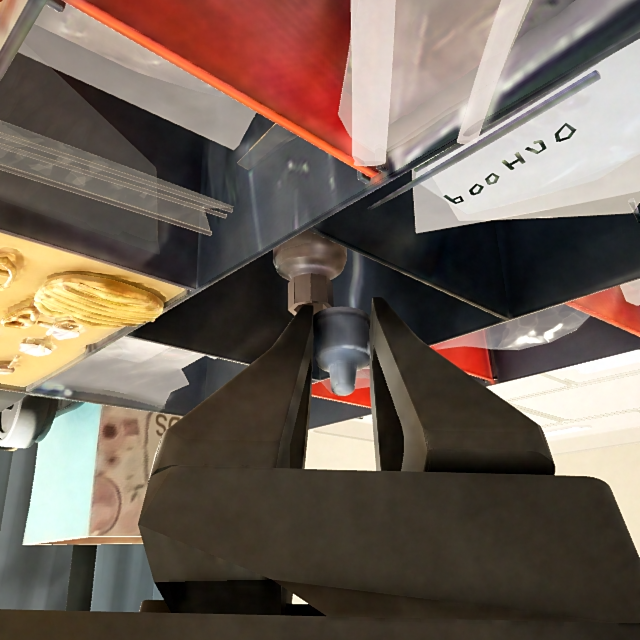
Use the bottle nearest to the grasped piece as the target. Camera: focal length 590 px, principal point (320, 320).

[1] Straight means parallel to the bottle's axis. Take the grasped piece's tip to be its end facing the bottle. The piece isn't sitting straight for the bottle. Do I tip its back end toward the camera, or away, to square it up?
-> Away
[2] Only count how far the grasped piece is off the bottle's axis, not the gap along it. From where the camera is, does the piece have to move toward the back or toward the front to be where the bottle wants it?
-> front
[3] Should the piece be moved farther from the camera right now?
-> No
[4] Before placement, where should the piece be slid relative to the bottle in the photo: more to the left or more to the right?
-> It should be slid more to the left.
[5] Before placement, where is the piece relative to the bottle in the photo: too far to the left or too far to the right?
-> It's too far to the right.
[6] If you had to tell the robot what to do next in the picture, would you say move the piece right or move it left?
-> I'd say move it left.
